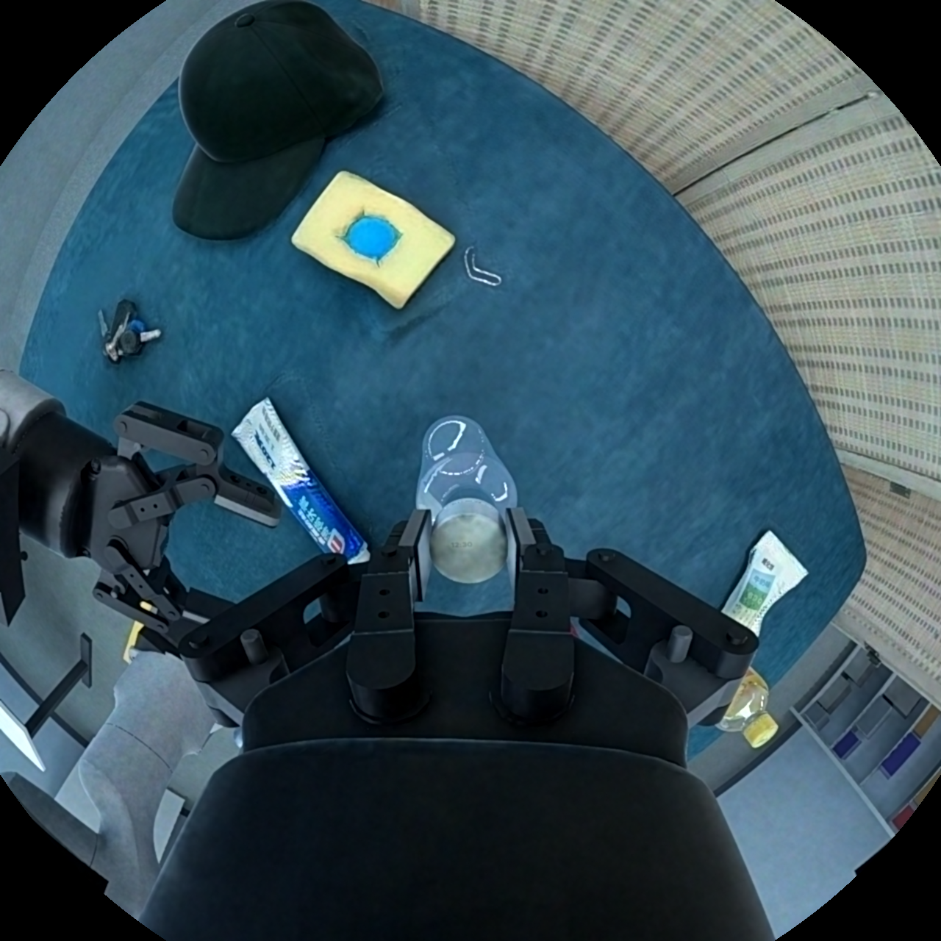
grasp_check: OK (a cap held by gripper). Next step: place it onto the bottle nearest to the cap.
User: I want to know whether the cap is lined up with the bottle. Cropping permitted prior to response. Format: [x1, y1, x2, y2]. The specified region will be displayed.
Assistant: [410, 450, 530, 570]
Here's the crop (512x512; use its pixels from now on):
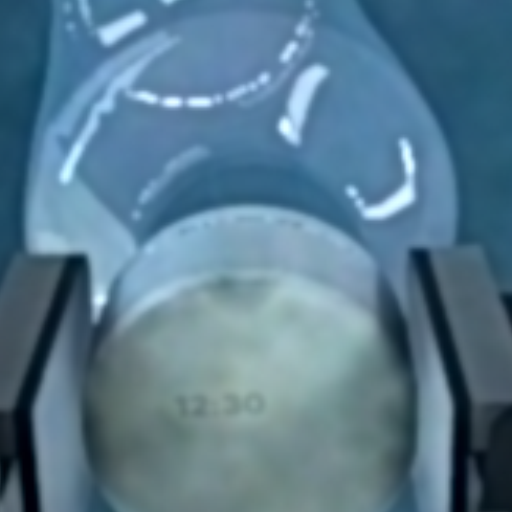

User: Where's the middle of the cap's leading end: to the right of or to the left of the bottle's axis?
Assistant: Left

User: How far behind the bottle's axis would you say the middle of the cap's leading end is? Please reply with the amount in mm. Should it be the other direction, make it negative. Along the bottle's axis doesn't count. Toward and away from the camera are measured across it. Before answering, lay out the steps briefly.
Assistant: Leading end at [251, 350], bottle at [260, 308]
Gap along the axis ≈ 15.8 mm
Pushed straight on, it lands at [241, 289]
Its miss has a component of 21.9 px toward the viewer
Scale that way ≈ 8.32 px/mm
Offset = 21.9 / 8.32 = 2.6 mm
Answer: -2.6

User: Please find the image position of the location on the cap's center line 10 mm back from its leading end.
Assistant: [250, 396]

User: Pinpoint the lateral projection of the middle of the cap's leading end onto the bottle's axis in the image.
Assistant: [272, 370]

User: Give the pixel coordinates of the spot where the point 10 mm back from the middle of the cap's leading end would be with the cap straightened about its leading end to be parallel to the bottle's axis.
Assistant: [259, 394]
